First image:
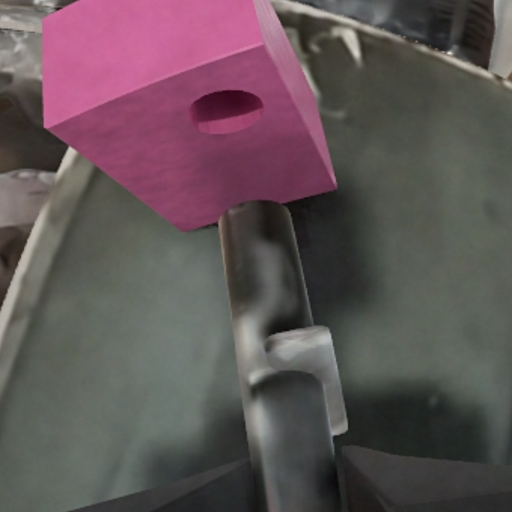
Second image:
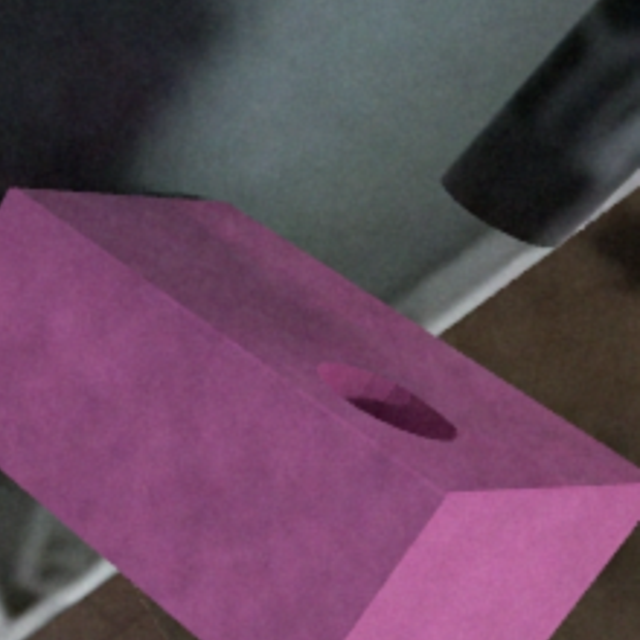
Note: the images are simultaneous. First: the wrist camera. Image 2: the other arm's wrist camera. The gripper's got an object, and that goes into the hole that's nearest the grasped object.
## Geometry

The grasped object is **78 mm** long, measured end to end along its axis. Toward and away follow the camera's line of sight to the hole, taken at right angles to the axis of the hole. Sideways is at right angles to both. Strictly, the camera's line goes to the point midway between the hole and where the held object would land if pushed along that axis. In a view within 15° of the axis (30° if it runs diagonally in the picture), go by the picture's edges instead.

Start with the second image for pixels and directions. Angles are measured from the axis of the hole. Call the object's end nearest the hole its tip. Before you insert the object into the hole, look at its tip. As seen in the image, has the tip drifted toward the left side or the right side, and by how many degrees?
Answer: The left side, 8 degrees
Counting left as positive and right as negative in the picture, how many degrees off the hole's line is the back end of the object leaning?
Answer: -8°
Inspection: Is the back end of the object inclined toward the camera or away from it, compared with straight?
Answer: The back end is inclined 6° toward the camera.
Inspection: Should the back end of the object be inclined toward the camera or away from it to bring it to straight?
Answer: The back end should be inclined 6° away from the camera.
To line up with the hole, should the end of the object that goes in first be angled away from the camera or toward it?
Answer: toward
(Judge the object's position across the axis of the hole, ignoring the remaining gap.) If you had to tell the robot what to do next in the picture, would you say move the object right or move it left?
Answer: I'd say move it right.
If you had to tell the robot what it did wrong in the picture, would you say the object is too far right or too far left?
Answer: I'd say it's too far left.
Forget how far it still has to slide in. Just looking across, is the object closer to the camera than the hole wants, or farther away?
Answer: closer
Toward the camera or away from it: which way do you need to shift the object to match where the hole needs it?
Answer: Away
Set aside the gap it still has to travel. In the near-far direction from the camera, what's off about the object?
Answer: It's too near the camera.
